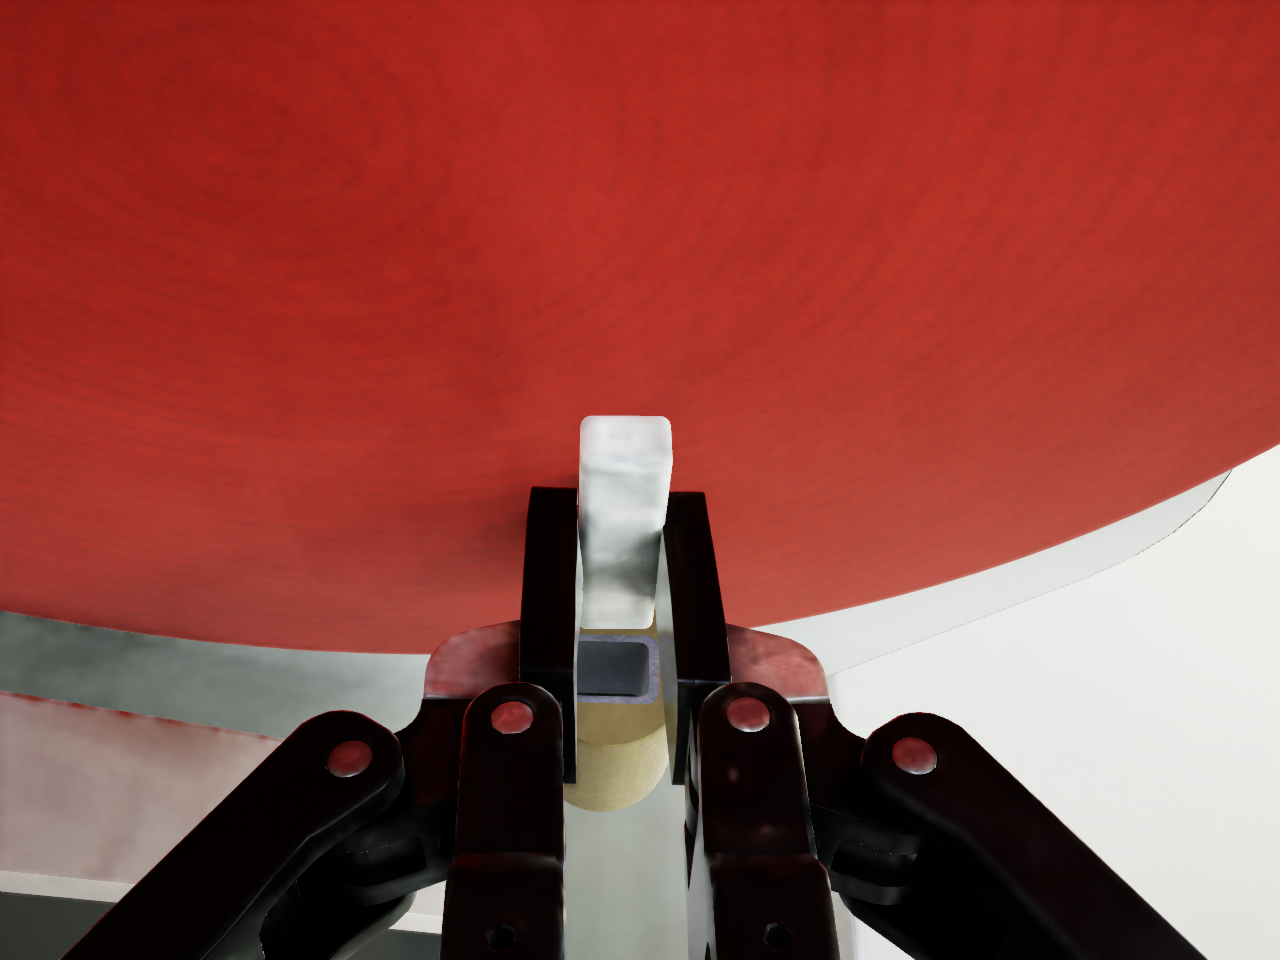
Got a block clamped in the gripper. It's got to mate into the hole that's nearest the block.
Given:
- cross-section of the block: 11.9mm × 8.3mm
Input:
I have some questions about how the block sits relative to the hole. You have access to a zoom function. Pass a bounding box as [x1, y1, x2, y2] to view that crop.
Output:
[420, 460, 790, 830]
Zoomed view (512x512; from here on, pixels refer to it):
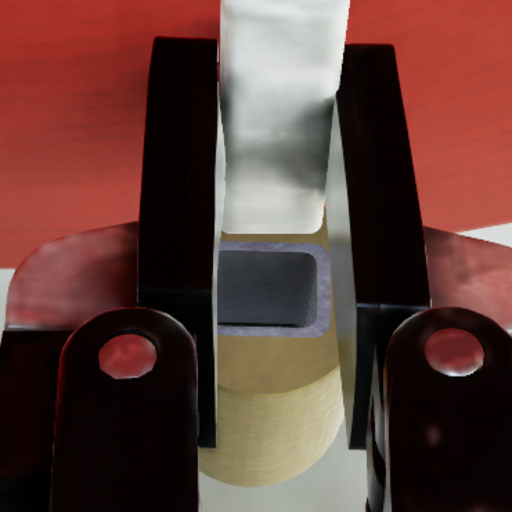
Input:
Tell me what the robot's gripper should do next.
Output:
Swing the block's back end 5 deg nearer to the camera, pivoting on its leading end. Move the block 3.2 mm nearer to the camera. Then guide it straight in.
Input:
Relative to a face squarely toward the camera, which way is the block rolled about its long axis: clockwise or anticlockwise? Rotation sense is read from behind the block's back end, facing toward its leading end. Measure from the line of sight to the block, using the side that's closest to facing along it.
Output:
Anticlockwise
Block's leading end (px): (269, 205)
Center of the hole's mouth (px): (263, 288)
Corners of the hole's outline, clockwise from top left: (210, 249), (317, 252), (317, 328), (207, 325)
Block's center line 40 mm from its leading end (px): (282, 13)
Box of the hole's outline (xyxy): [207, 249, 317, 328]
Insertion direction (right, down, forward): [-0.06, 0.48, 0.87]
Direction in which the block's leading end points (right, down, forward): [-0.05, 0.55, 0.83]
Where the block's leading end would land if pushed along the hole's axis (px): (263, 264)
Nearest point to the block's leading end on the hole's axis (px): (269, 232)
